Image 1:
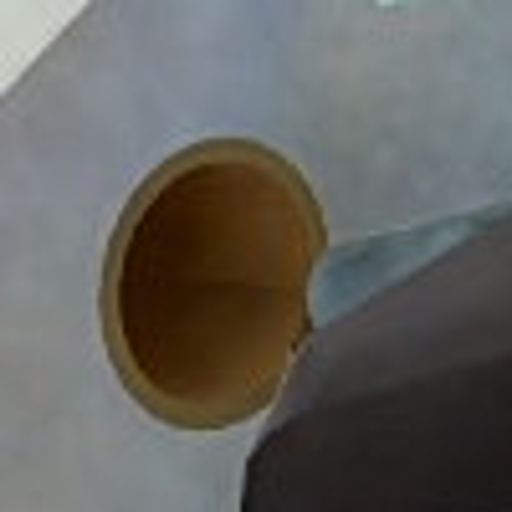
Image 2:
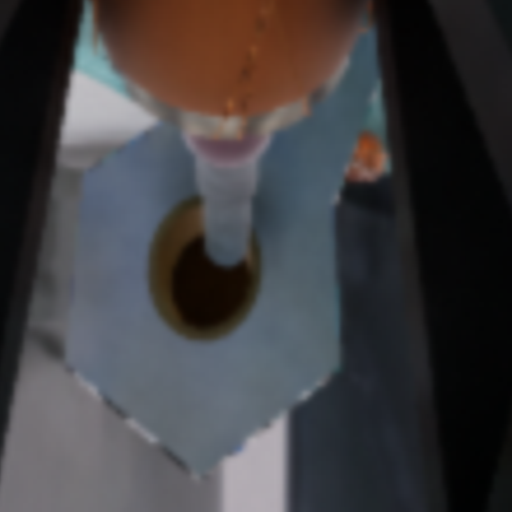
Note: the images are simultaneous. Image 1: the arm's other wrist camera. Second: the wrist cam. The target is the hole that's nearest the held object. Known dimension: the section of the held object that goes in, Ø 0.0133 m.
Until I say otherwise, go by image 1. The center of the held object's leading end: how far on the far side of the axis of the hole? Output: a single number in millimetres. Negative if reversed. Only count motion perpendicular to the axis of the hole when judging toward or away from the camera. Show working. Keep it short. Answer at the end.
Leading end at [331, 300], hole at [218, 282]
Gap along the axis ≈ 5.9 mm
Pushed straight in, it lands at [268, 296]
Its miss has a component of 51.3 px away from the camera
Scale that way ≈ 13.31 px/mm
Offset = 51.3 / 13.31 = 3.9 mm
So: +3.9
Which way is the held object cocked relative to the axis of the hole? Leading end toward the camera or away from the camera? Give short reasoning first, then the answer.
Leading end at [331, 300]
10 mm back along its center line: [470, 265]
If it were straight, that would be at [442, 308]
The difference has a component of 30.4 px away from the camera
At about 13.02 px/mm, that's 30.4 / 13.02 = 2.3 mm
Its back end leans asin(2.3 / 10) = 13° that way, so its leading end points toward the camera
So: Toward
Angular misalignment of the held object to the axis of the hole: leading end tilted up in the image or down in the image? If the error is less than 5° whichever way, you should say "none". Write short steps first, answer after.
Leading end at [331, 300]
10 mm back along its center line: [470, 265]
If it were straight, that would be at [442, 308]
The difference has a component of 44.3 px up in the image
At about 17.87 px/mm, that's 44.3 / 17.87 = 2.5 mm
Its back end leans asin(2.5 / 10) = 14° that way, so its leading end points down in the image
So: Down
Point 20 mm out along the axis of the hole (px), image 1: [439, 296]
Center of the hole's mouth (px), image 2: [204, 265]
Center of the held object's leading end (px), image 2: [226, 244]
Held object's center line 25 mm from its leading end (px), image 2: [227, 146]
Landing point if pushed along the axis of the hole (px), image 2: [227, 247]
